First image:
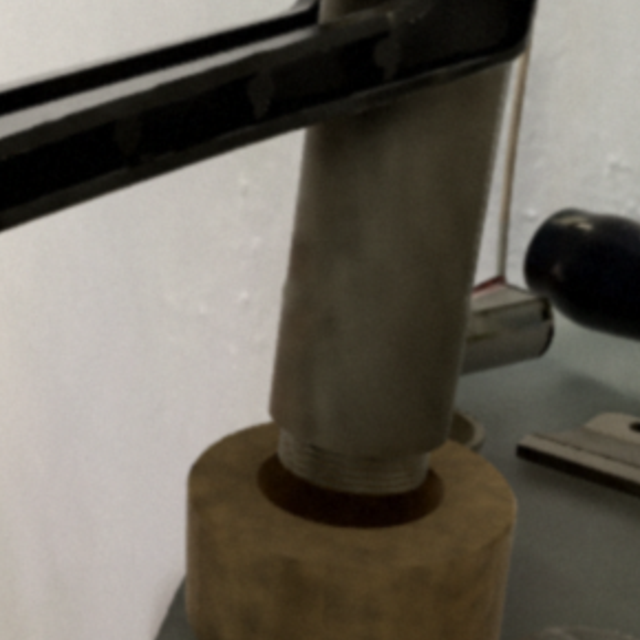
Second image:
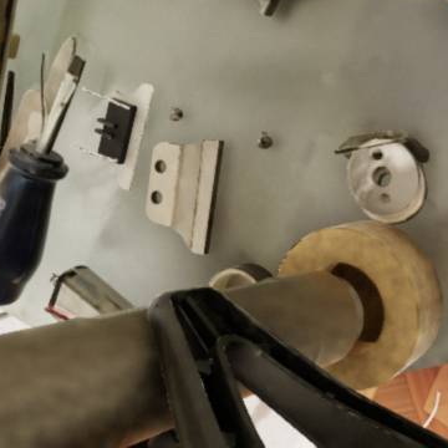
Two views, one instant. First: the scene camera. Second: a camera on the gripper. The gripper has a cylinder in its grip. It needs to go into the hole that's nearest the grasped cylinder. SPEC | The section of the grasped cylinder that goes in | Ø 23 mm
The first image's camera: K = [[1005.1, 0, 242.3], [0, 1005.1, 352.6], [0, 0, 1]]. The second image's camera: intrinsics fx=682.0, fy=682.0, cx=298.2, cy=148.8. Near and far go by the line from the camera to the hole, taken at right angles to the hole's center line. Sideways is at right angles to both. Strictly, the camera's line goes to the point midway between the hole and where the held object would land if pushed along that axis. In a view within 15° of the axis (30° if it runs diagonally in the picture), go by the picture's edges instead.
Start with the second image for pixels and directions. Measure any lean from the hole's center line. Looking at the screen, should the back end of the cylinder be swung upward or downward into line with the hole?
downward

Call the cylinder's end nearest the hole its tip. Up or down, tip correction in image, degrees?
Up 4°

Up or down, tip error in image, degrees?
Down 4°

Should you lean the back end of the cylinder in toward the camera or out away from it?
toward

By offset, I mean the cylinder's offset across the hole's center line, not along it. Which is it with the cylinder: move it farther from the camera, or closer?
Move it closer to the camera, 1.9 mm.
